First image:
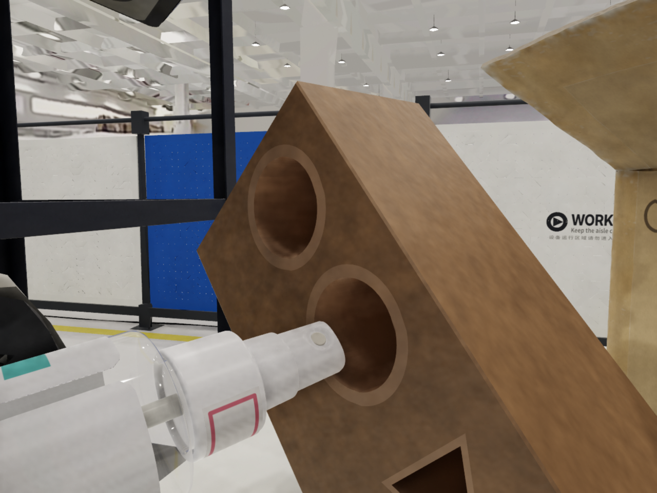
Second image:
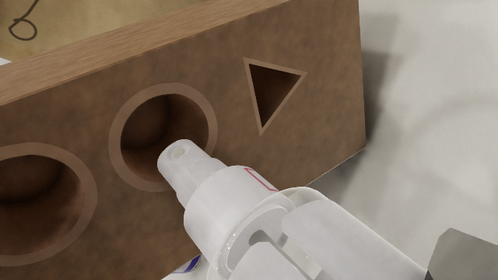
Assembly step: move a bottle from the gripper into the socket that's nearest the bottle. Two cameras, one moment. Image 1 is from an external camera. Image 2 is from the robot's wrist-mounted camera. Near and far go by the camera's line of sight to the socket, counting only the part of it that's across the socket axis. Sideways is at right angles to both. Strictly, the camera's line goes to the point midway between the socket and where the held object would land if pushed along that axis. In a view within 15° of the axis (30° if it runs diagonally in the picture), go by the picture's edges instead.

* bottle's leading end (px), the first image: [330, 345]
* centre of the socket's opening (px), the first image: [352, 334]
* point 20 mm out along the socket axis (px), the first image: [295, 349]
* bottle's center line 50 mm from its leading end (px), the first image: [150, 415]
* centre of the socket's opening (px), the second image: [167, 139]
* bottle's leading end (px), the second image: [176, 156]
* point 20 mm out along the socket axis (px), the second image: [193, 159]
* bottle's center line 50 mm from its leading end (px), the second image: [273, 254]
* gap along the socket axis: 4.3 mm
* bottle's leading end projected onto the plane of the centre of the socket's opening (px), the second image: [171, 152]
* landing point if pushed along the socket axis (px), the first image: [341, 342]
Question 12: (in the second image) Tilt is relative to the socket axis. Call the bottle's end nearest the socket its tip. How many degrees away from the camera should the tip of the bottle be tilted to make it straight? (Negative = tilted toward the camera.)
11.0°
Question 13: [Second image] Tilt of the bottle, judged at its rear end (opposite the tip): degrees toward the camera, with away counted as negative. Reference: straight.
-11.0°
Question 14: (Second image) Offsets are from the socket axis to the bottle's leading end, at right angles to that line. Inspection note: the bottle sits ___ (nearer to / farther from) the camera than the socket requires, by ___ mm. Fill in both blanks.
Farther from, 4.5 mm
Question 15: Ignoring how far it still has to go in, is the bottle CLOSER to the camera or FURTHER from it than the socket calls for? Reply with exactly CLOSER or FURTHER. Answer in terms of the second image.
FURTHER
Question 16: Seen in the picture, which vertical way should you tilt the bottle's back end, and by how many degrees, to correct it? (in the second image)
Up, 4.0°
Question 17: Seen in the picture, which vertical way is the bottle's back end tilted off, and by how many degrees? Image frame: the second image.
Down, 4.0°
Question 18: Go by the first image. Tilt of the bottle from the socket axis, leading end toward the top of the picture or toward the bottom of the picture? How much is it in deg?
up, 5.3 degrees
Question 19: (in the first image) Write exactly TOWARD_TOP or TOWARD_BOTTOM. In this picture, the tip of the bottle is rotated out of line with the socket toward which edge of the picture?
TOWARD_TOP
